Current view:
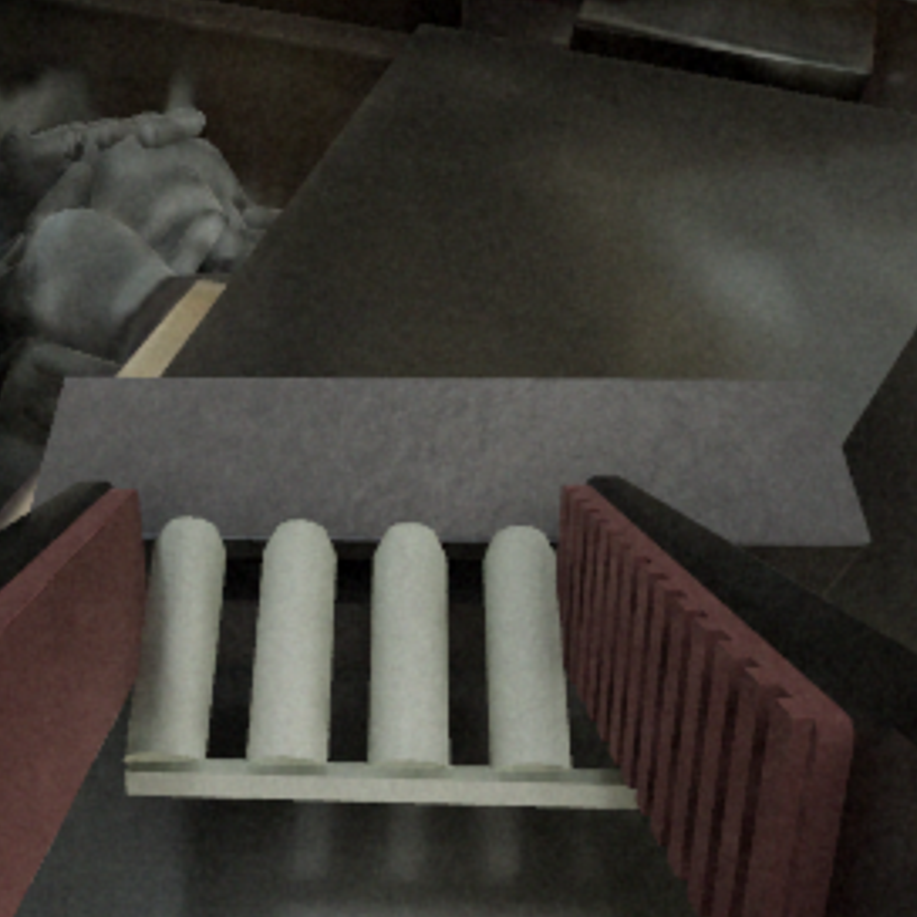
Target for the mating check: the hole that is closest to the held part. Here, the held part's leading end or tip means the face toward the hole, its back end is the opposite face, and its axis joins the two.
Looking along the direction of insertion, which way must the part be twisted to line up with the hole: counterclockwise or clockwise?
counterclockwise
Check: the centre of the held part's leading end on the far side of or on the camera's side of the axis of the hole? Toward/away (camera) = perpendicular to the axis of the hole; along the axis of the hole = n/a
camera's side
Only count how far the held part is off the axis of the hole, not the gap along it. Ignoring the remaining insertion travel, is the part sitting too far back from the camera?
No.
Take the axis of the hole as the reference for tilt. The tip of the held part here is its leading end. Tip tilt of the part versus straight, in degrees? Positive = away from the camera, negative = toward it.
-6.4°
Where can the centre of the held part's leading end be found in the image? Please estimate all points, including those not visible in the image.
[355, 533]
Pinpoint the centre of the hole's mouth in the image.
[351, 581]
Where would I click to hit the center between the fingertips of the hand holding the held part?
[351, 564]
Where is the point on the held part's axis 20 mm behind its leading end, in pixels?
[350, 694]
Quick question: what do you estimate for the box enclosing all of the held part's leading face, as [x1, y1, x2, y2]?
[156, 513, 555, 551]
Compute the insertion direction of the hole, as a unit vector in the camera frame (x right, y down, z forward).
[0.02, -0.85, 0.53]
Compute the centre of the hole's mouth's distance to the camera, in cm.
12.3 cm
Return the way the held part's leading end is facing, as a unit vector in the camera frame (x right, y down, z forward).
[0.03, -0.90, 0.43]
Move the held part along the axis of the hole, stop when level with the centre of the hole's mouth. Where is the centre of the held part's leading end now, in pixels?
[355, 522]
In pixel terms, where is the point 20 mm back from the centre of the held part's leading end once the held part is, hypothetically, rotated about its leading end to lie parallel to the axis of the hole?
[350, 687]
